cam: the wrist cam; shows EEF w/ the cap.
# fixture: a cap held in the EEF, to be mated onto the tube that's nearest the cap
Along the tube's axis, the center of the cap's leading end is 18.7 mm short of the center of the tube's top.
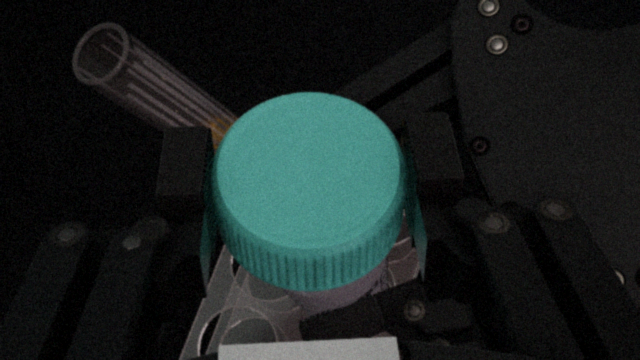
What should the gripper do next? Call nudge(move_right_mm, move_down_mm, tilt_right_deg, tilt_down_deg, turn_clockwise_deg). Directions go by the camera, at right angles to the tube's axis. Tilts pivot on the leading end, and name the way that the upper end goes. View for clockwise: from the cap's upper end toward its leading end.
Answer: nudge(-0.3, 0.1, -5, 13, 0)
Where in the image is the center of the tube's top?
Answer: [317, 229]
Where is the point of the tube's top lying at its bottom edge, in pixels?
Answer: [317, 297]
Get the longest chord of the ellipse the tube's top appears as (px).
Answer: 136
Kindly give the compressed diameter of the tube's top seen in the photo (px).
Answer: 130
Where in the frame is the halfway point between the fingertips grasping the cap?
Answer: [307, 137]
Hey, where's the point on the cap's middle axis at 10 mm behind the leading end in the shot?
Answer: [308, 177]
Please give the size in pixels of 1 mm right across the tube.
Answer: 4.8
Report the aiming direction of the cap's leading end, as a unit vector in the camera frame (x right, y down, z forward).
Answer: [0.01, 0.51, 0.86]
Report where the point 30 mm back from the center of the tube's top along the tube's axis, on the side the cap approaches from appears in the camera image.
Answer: [301, 188]
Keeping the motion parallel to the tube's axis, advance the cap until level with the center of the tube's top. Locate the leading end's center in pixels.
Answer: [319, 228]
